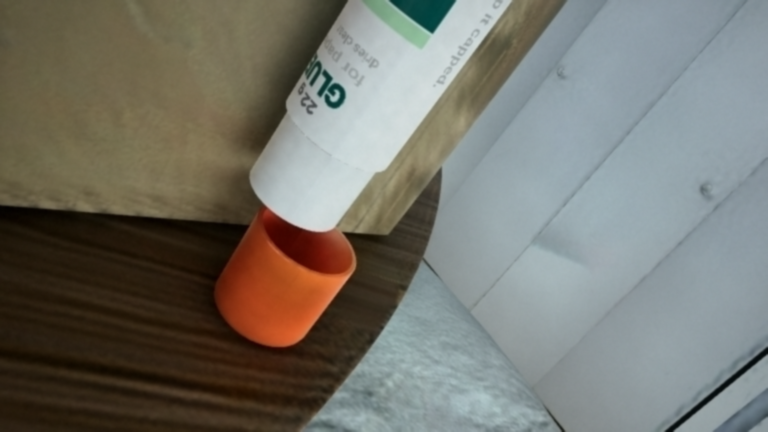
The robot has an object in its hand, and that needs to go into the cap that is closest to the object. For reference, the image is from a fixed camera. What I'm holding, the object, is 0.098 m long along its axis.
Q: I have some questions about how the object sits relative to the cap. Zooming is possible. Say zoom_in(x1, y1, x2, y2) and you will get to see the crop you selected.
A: zoom_in(60, 0, 470, 410)
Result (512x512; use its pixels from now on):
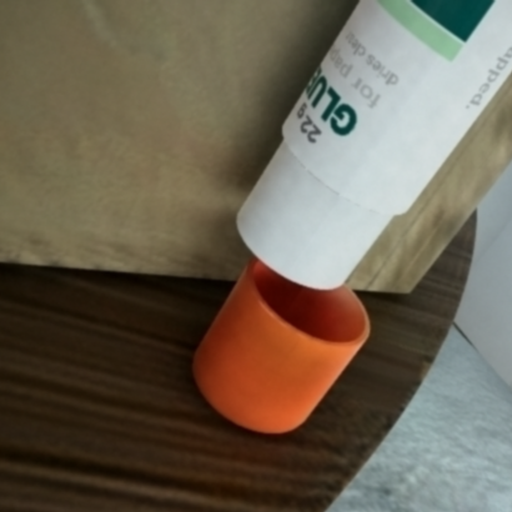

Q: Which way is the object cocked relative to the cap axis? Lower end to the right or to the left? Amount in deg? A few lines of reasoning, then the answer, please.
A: Lower end at (293, 245)
30 mm back along its center line: (380, 117)
If it were straight, that would be at (377, 114)
The difference has a component of 4.9 px to the right
At about 5.9 px/mm, that's 4.9 / 5.9 = 0.8 mm
Its top leans asin(0.8 / 30) = 2° that way, so its lower end points to the left
So: left, 2 degrees

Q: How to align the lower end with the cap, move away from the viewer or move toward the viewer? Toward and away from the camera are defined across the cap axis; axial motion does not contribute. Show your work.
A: Lower end at (293, 245), cap at (311, 296)
Gap along the axis ≈ 6.1 mm
Pushed straight in, it lands at (278, 269)
Its miss has a component of 5.5 px away from the viewer
Scale that way ≈ 2.63 px/mm
Offset = 5.5 / 2.63 = 2.1 mm
So: toward

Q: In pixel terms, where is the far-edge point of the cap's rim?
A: (326, 271)

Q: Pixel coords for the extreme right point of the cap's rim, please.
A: (364, 331)

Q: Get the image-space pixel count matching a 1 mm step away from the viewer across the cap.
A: 2.7

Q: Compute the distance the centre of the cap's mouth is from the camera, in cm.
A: 14.6 cm
